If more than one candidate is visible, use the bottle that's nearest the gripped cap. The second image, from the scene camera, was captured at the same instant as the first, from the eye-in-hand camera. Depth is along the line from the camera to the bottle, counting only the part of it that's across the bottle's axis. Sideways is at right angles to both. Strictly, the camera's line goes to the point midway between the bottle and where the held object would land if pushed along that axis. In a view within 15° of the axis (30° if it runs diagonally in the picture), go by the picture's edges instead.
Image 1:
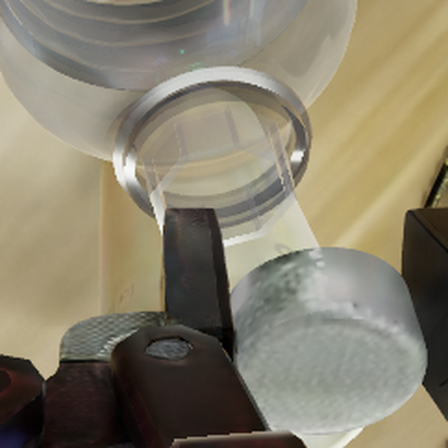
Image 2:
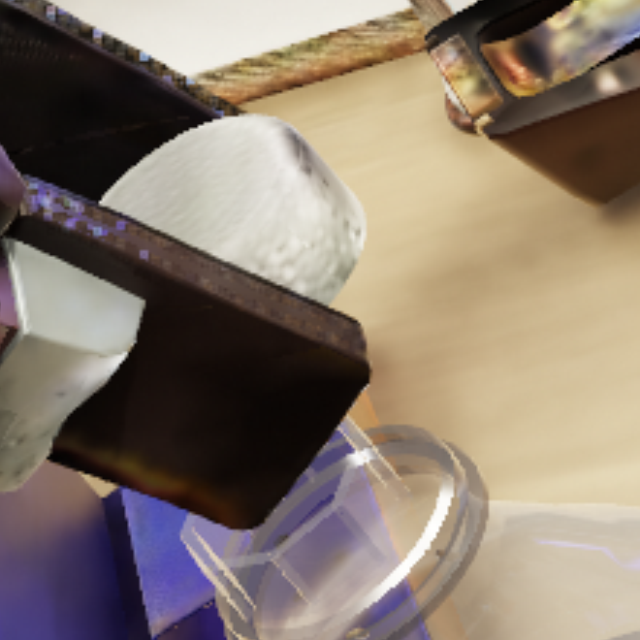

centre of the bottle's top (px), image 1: [224, 197]
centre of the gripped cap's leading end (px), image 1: [315, 312]
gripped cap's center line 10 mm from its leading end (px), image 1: [329, 375]
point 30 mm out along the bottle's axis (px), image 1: [271, 376]
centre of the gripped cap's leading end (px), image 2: [247, 282]
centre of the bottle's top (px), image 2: [272, 487]
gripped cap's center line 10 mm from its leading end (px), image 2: [190, 210]
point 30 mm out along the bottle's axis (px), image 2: [90, 267]
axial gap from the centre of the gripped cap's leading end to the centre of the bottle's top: 15 mm
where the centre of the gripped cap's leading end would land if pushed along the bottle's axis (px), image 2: [329, 386]
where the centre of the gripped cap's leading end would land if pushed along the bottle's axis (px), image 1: [290, 231]
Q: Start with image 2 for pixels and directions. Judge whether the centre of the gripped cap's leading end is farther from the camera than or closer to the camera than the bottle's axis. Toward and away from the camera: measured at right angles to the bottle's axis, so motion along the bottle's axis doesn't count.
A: farther
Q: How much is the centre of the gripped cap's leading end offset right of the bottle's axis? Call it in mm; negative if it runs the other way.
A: 10
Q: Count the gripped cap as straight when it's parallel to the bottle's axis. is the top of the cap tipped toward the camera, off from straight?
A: yes
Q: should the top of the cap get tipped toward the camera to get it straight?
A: no
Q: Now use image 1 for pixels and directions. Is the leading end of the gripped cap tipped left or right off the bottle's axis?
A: right
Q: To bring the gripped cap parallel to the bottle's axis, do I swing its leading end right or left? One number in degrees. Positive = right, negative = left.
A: -4
